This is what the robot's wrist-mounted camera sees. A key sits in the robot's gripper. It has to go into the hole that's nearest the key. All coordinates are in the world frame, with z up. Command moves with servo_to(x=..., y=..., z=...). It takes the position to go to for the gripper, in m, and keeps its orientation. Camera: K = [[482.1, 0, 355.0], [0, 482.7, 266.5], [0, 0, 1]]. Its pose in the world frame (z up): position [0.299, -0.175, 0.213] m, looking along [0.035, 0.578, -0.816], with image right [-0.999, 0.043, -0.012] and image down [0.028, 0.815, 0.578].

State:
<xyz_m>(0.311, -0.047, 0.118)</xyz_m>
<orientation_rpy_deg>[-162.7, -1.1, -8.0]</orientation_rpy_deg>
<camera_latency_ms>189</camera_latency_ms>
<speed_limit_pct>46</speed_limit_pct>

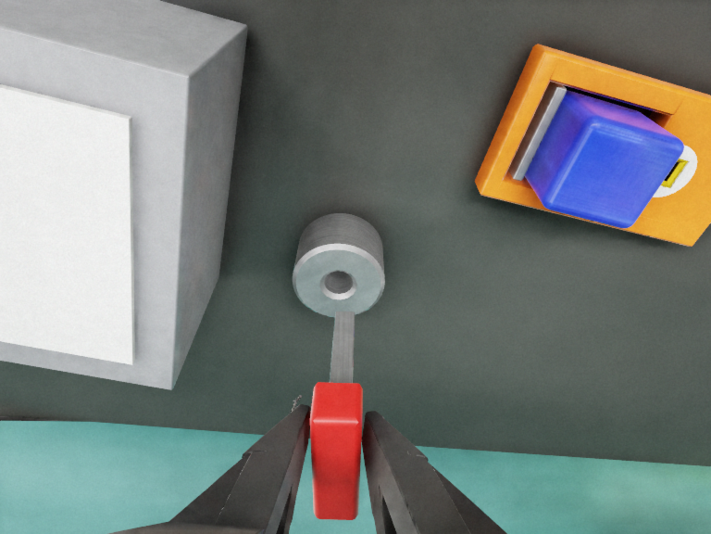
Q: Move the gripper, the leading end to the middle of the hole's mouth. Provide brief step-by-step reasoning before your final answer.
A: Now at (0.311, -0.047, 0.118)
Move by (0.004, 0.005, -0.029)
x: 0.311 + 0.004 = 0.315
y: -0.047 + 0.005 = -0.042
z: 0.118 - 0.029 = 0.089
So: servo_to(x=0.315, y=-0.042, z=0.089)

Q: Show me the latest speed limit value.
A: 46%
